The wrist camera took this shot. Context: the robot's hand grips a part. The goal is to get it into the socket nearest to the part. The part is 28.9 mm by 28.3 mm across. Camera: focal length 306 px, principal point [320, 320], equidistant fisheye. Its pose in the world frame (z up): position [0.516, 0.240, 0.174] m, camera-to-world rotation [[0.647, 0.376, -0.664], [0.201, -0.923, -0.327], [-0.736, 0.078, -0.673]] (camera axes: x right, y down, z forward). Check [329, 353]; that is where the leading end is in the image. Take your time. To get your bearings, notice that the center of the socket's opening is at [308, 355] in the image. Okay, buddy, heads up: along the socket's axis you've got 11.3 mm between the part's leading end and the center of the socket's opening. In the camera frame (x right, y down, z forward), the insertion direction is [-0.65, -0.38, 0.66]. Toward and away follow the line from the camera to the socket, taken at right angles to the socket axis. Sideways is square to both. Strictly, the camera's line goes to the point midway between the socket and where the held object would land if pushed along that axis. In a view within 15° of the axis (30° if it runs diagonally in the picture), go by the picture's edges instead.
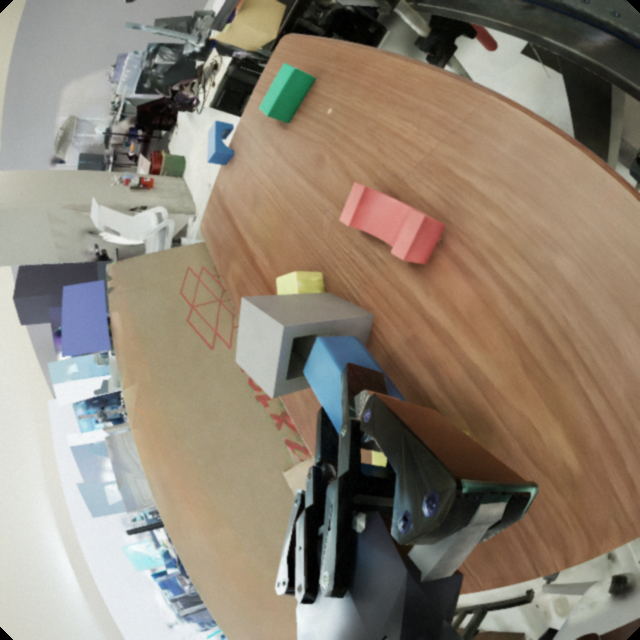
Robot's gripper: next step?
Swing the part's back end 18° toward the top of the picture, pivoting on its leading end. Shift the part 9 mm toward the bottom of the picture and 1 mm nearer to the camera. Then push it straight in.

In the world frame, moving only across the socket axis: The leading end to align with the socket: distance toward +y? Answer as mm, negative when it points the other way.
-7

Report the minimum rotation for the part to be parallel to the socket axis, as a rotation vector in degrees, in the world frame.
[0, 11, 14]

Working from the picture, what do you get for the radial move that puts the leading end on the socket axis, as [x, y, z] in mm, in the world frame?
[0.0, -6.7, 5.8]

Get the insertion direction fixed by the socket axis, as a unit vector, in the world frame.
[-1.00, 0.00, 0.00]

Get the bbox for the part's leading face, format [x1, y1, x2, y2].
[301, 334, 356, 371]

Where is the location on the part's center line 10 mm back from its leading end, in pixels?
[336, 364]

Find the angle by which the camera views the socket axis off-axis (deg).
50

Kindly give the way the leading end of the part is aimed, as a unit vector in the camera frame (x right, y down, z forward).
[-0.42, -0.60, 0.68]

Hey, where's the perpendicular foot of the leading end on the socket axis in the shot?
[320, 364]

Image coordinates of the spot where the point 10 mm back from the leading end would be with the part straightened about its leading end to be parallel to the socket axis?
[340, 360]
